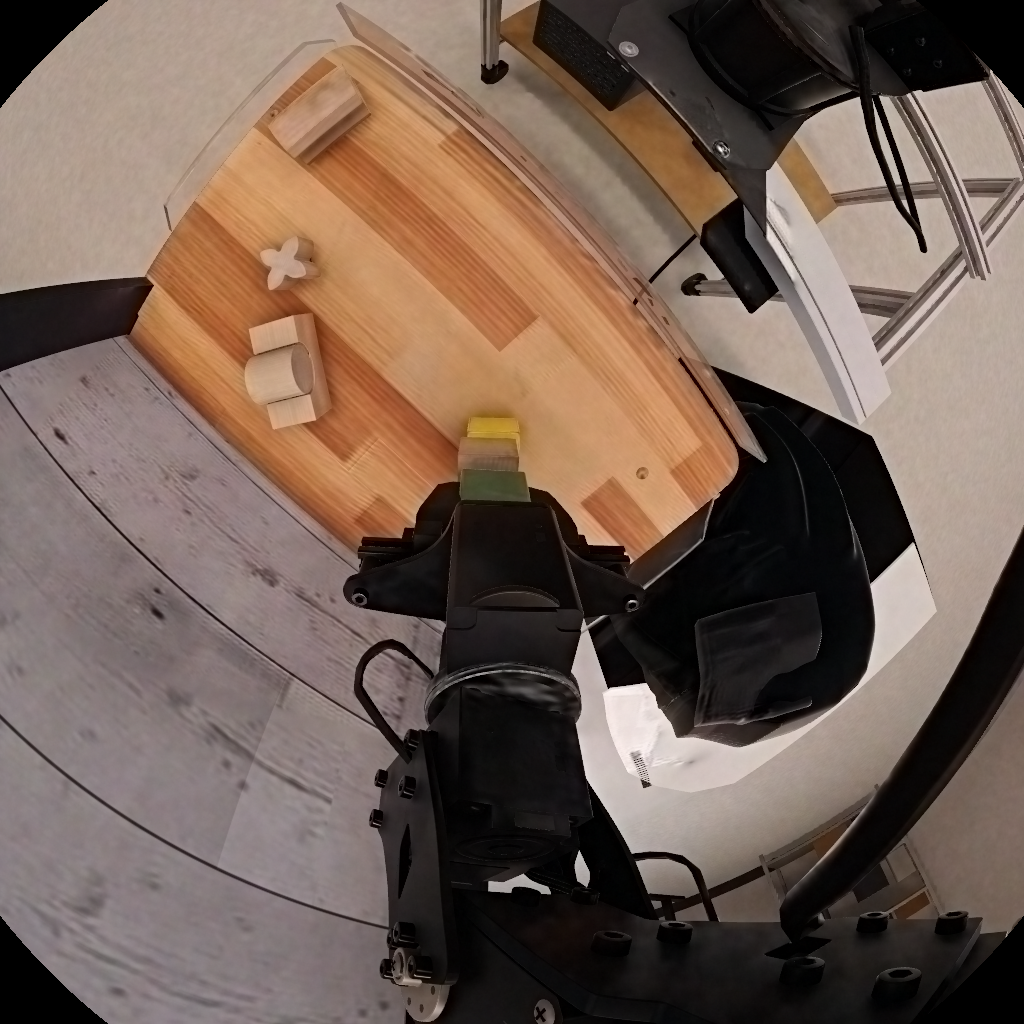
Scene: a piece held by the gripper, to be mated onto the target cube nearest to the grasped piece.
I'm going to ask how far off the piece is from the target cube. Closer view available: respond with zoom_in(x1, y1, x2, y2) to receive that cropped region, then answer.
zoom_in(420, 430, 560, 570)
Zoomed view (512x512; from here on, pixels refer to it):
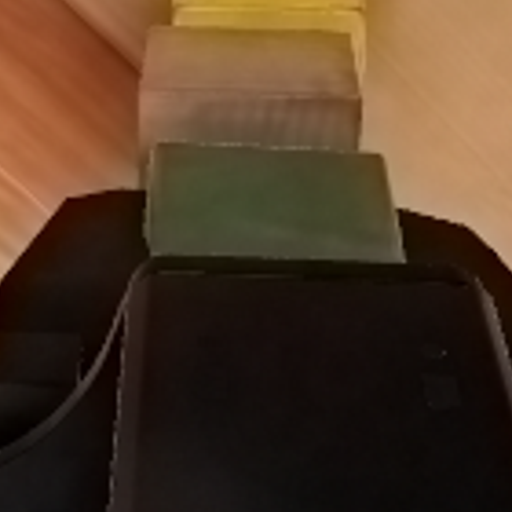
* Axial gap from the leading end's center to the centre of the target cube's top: 16.4 mm
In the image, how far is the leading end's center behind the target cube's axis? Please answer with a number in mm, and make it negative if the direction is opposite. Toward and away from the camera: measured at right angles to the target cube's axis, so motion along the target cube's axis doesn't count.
-0.1
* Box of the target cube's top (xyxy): [134, 90, 364, 295]
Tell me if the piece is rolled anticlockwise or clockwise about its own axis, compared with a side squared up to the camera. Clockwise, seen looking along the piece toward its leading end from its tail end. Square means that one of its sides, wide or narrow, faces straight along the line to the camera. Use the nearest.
Clockwise
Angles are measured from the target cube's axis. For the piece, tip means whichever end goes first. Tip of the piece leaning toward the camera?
Yes
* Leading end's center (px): (261, 246)
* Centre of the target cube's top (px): (246, 195)
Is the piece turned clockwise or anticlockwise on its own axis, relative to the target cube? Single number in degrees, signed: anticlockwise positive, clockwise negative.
-1
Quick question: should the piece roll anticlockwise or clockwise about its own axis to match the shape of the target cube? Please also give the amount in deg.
Anticlockwise, 1 degree
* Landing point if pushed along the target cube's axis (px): (260, 195)
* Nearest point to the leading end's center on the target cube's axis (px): (246, 246)
